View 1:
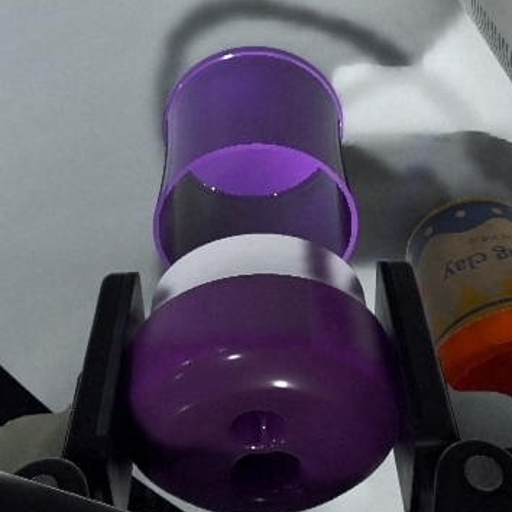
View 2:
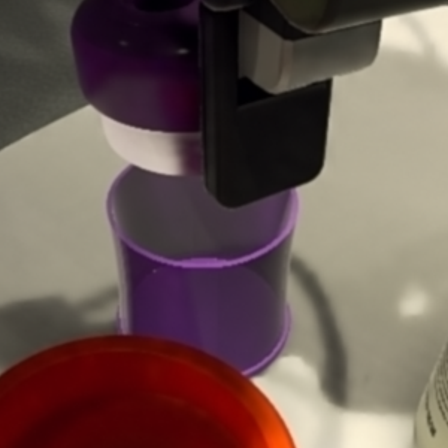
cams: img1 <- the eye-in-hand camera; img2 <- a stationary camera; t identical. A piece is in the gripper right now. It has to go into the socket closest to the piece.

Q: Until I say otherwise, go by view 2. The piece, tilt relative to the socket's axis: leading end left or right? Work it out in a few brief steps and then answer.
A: Leading end at (200, 112)
20 mm back along its center line: (193, 25)
If it were straight, that would be at (201, 23)
The difference has a component of 8.1 px left
At about 5.33 px/mm, that's 8.1 / 5.33 = 1.5 mm
Its rear end leans asin(1.5 / 20) = 4° that way, so its leading end points right
Final answer: Right
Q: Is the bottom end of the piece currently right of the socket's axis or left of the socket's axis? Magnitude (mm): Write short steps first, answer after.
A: Leading end at (200, 112), socket at (202, 198)
Gap along the axis ≈ 23.1 mm
Pushed straight in, it lands at (201, 199)
Its miss has a component of 1.4 px left
Scale that way ≈ 4.44 px/mm
Offset = 1.4 / 4.44 = 0.3 mm
Final answer: 0.3 mm left
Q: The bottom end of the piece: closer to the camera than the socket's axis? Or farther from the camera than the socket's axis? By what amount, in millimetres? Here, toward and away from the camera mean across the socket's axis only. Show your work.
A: View 2: leading end at (200, 112), socket at (202, 198)
View 1: leading end at (258, 312), socket at (255, 230)
Let g be the gap along the axis, d the offset away from view 2's camera, and s the offset to the right in view 2
s ≈ -0.3 mm
In view 2 it looks 17.5 mm out along the axis: 0.77 g + 0.64 d = 17.5
In view 1 it looks 0.2 mm across the axis (right is positive): -0.9 d + 0.43 s = 0.2
Solving: g = 23.0 mm, d = -0.4 mm
Final answer: 0.4 mm closer
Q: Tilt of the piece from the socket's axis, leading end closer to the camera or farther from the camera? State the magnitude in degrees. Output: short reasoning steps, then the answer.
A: If it were straight, the piece would be seen about 58° from end-on
It's seen about 56° from end-on
Its rear end leans 58 - 56 = 2° closer to the camera, so its leading end points farther from the camera
Final answer: 2 deg farther
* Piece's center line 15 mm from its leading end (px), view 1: (260, 382)
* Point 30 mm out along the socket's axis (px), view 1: (258, 338)
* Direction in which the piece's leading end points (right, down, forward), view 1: [-0.04, -0.52, 0.85]
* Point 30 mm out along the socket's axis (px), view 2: (202, 82)
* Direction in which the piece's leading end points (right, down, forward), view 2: [0.02, 0.77, 0.64]
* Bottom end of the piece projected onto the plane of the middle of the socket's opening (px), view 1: (256, 231)
